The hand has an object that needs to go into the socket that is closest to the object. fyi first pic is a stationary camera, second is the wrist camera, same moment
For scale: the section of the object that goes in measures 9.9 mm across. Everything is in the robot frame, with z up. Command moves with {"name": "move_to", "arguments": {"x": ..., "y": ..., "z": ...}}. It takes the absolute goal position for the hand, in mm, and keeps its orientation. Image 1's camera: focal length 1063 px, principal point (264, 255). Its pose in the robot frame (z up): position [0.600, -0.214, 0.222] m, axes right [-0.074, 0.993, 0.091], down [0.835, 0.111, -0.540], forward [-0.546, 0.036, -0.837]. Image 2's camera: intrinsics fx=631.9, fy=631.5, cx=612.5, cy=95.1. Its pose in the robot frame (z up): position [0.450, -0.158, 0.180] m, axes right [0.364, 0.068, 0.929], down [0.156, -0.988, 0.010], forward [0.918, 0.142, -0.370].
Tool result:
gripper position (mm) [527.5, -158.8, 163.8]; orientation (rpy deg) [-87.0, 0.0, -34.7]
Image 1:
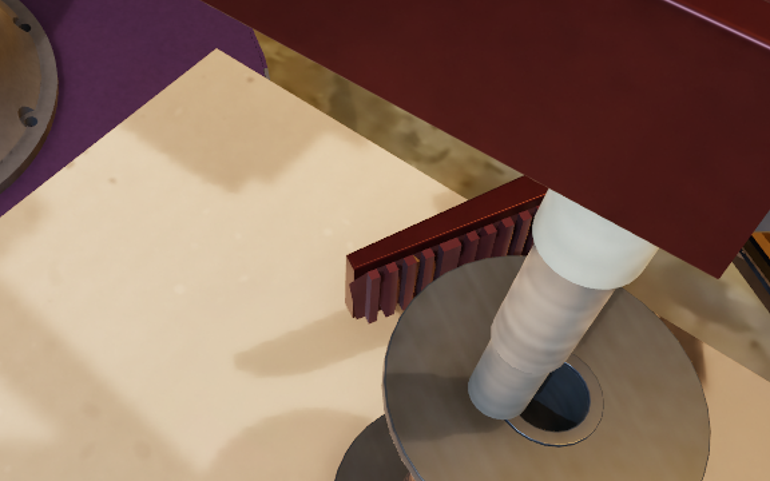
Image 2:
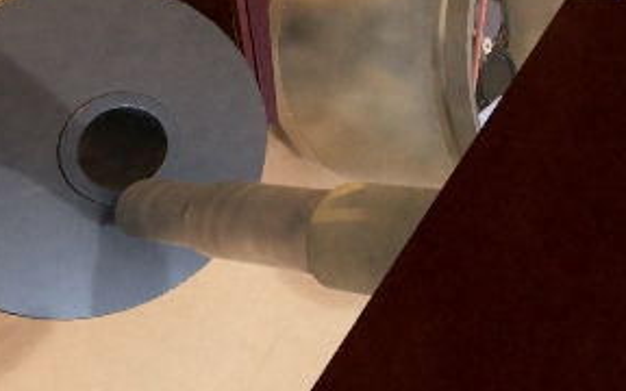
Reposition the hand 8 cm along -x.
{"name": "move_to", "arguments": {"x": 447.5, "y": -158.8, "z": 163.8}}
